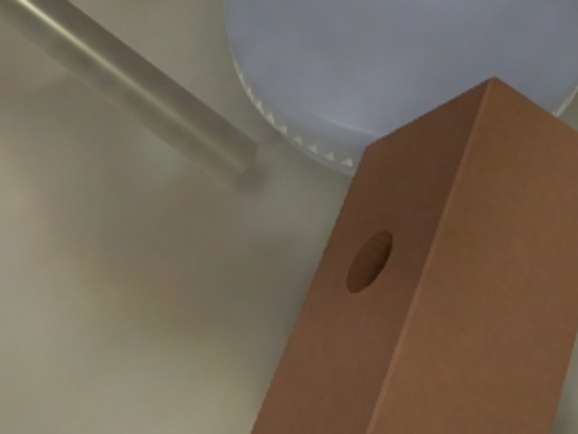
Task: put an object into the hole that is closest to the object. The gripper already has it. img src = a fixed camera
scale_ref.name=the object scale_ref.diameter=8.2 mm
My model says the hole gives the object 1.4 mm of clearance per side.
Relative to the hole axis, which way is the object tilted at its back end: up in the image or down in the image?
Up
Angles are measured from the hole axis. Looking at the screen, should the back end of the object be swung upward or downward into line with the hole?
downward
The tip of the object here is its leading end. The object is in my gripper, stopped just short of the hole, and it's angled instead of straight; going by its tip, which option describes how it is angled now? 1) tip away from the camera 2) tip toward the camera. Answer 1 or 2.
2
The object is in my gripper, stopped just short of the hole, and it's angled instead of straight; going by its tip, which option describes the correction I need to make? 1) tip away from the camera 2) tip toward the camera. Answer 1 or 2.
1
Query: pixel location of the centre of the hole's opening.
(369, 261)
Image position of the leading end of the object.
(241, 165)
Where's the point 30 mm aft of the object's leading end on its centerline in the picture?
(82, 46)
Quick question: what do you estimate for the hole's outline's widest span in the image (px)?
72 px
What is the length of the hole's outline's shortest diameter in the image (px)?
30 px
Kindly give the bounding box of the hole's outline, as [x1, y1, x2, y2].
[346, 230, 392, 293]
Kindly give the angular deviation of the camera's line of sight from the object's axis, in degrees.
79°
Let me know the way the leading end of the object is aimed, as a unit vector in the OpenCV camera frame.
[0.80, 0.59, 0.10]
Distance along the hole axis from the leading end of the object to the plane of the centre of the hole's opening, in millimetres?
24.4 mm
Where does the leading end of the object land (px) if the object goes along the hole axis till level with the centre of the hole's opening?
(371, 245)
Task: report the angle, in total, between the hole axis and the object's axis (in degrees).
6°
